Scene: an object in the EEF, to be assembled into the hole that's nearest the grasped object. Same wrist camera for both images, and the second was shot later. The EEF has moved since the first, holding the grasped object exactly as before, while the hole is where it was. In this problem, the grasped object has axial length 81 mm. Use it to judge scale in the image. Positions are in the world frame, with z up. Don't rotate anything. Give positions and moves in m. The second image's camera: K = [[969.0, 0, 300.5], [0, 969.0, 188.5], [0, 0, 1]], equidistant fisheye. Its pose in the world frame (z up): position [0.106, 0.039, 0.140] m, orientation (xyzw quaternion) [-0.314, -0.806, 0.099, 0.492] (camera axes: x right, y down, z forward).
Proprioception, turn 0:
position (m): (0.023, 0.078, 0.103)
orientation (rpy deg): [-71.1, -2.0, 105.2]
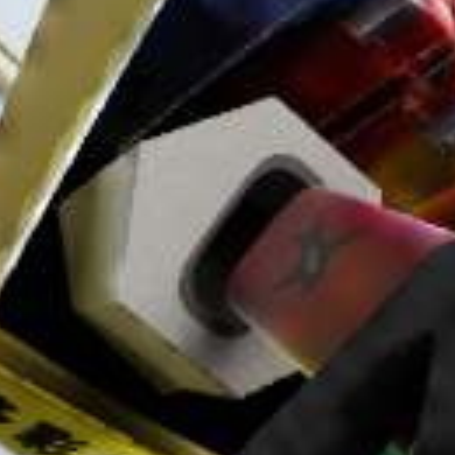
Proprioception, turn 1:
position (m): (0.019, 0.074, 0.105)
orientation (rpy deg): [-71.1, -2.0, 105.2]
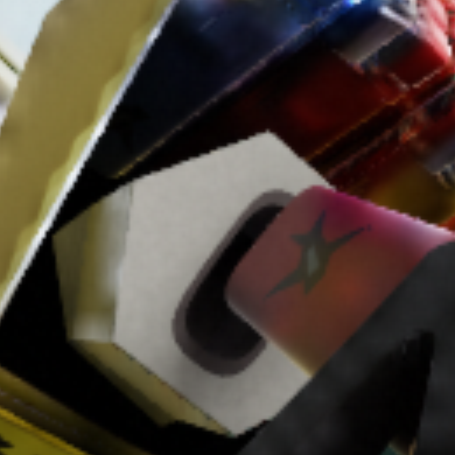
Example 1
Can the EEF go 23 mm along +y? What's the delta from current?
(0.000, 0.023, 0.000)

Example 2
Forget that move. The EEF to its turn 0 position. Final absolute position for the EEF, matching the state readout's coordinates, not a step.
(0.023, 0.078, 0.103)
